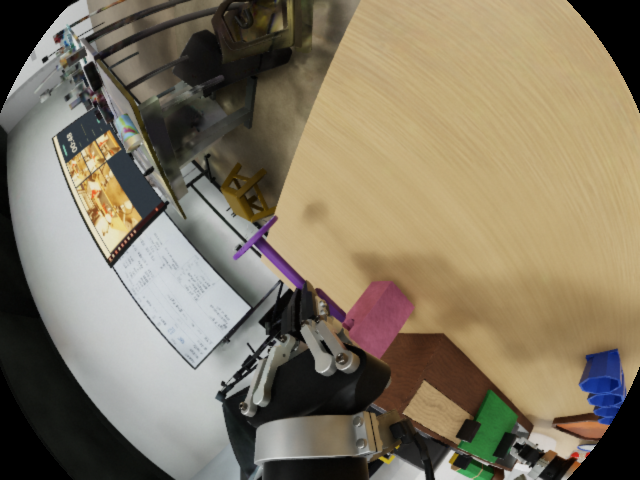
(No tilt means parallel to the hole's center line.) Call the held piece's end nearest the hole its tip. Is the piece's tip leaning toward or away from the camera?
It's leaning away from the camera.
